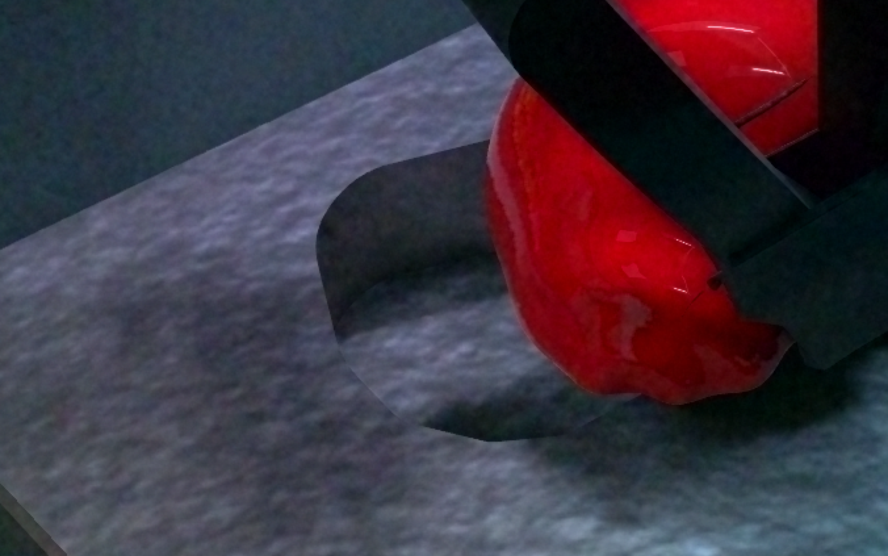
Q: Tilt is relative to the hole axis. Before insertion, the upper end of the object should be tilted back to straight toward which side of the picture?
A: Right
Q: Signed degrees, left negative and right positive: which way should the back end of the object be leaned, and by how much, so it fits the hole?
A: +7°
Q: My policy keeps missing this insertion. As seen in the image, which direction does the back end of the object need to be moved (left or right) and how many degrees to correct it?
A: Right, 7 degrees
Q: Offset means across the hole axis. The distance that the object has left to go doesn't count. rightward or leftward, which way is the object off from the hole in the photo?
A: rightward
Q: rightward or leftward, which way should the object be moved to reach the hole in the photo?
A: leftward
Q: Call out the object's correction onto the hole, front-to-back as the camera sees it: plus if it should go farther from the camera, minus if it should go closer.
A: +6.2 mm
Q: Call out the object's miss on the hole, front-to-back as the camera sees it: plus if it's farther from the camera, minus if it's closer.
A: -6.2 mm
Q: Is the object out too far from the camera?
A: No
